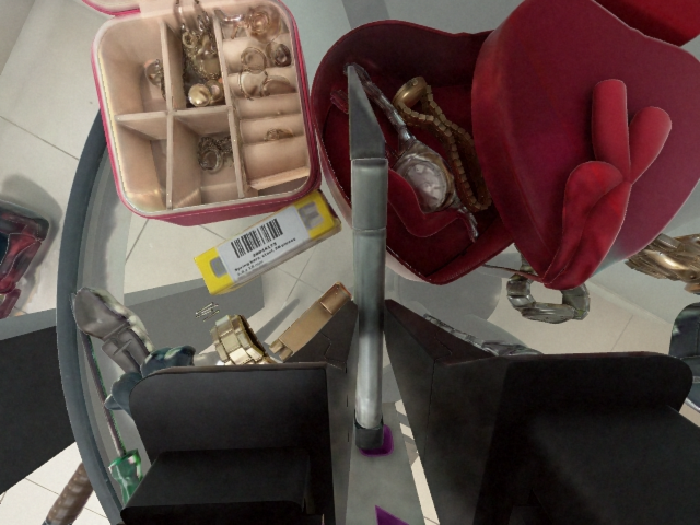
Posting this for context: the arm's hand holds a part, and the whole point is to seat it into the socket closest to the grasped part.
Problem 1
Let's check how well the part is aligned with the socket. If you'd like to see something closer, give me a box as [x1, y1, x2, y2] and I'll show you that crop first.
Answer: [300, 340, 430, 470]
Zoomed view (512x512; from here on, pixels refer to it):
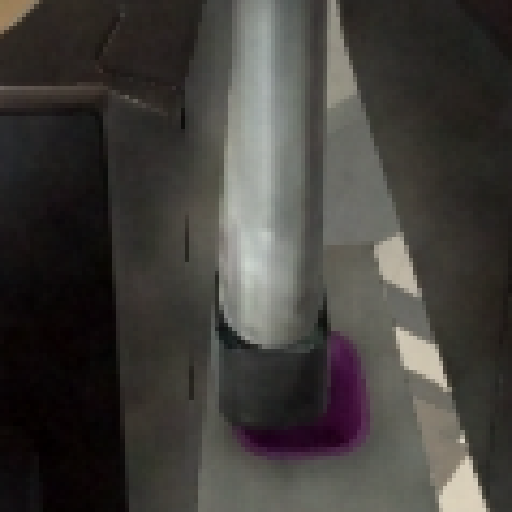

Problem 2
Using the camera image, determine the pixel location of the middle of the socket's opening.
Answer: (297, 390)

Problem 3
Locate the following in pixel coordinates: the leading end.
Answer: (270, 381)

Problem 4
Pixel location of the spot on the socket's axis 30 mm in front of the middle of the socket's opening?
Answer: (295, 218)

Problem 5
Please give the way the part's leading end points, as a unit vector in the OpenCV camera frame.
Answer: [0.02, 0.94, 0.33]

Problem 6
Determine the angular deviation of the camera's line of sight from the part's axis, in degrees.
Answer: 36

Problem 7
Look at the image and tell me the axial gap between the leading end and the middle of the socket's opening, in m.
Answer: 0.002

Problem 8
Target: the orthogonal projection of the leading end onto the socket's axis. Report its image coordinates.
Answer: (297, 380)

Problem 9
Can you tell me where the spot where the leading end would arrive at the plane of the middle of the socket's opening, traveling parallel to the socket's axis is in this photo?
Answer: (270, 390)

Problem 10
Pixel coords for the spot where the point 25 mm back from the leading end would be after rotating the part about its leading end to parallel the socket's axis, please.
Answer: (266, 238)

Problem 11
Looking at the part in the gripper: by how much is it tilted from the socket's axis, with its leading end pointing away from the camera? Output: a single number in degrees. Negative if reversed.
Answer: -1

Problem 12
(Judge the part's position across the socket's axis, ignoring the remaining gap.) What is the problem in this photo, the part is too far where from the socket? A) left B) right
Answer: A

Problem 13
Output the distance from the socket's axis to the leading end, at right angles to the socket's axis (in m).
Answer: 0.004
